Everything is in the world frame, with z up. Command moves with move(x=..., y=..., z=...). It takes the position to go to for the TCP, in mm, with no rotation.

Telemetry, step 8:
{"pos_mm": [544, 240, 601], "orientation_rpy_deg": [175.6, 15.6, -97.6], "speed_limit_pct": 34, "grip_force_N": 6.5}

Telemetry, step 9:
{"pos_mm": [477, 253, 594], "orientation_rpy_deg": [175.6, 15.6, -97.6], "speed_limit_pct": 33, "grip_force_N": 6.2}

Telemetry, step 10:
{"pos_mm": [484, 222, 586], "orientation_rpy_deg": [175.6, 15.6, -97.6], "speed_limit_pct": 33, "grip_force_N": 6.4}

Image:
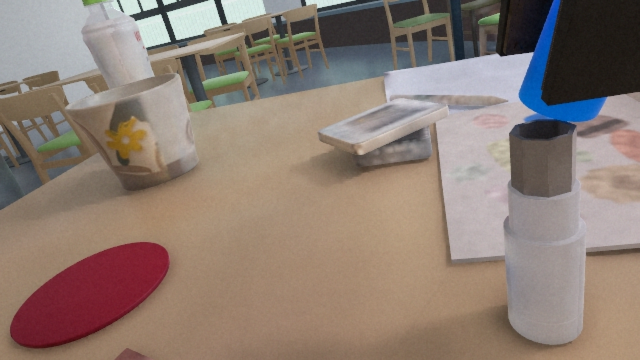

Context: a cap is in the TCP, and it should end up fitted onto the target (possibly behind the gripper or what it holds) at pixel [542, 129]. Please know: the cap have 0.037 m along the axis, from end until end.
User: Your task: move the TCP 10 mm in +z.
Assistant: move(x=484, y=222, z=596)
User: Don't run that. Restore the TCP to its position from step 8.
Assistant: move(x=544, y=240, z=601)
